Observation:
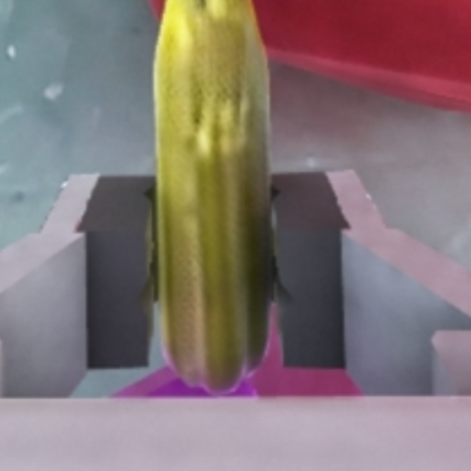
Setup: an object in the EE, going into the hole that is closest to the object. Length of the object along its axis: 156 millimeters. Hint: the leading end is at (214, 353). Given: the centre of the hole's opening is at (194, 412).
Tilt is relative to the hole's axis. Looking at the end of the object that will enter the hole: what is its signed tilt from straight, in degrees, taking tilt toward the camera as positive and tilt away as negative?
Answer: -21.5°
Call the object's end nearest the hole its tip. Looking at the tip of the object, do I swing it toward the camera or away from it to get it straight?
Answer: Toward
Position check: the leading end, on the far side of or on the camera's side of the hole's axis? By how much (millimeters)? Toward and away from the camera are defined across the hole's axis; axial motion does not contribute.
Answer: 6.6 mm to the camera's side
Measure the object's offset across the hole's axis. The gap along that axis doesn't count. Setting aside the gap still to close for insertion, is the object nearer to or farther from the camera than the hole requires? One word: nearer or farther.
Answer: nearer
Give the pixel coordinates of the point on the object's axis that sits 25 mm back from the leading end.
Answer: (210, 197)
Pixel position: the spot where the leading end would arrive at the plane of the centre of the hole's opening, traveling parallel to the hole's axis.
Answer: (223, 435)
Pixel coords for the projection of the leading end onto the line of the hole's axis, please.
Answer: (188, 337)
